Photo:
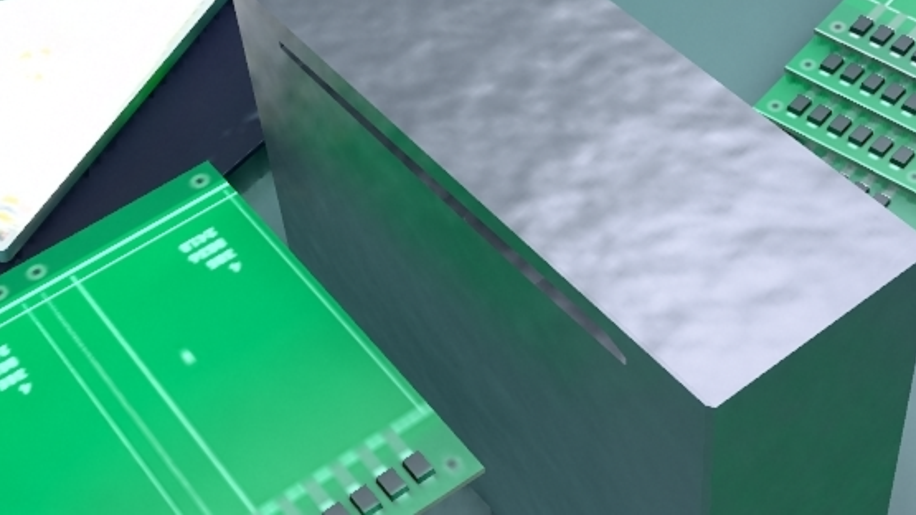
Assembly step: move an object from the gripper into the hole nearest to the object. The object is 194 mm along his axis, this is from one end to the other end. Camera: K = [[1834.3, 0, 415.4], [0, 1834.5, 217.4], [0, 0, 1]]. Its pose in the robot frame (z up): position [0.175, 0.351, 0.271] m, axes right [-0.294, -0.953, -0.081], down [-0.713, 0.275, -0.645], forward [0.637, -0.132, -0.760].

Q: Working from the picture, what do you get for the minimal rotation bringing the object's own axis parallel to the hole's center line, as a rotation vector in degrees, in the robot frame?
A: [0, 0, 2]
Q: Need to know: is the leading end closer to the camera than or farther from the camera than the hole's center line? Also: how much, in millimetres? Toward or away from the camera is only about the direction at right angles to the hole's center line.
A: Farther, 37 mm
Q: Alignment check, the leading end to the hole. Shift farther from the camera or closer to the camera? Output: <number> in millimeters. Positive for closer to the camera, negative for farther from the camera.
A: +37
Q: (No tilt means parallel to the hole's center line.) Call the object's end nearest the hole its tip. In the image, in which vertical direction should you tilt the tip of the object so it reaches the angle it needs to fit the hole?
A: Up
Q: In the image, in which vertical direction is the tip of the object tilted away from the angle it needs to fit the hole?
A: Down
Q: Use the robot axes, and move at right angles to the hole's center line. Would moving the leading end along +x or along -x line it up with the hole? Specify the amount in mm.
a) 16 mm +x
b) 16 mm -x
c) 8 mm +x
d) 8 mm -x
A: b
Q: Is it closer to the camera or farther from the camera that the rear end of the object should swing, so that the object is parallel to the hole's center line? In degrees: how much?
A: Closer, 1°
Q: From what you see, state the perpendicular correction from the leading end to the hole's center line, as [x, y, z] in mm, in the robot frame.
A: [-15.6, -5.7, 33.7]
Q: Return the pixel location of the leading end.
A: [335, 303]
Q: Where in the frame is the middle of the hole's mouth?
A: [437, 190]
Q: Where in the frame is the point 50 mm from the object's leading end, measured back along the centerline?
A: [60, 467]
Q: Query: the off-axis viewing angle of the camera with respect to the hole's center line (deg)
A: 69°
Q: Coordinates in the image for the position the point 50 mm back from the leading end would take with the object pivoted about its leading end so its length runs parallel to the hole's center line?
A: [66, 475]
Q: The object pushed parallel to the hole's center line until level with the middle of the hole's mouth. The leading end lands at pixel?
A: [390, 268]
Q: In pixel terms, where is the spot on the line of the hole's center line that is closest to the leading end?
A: [376, 228]
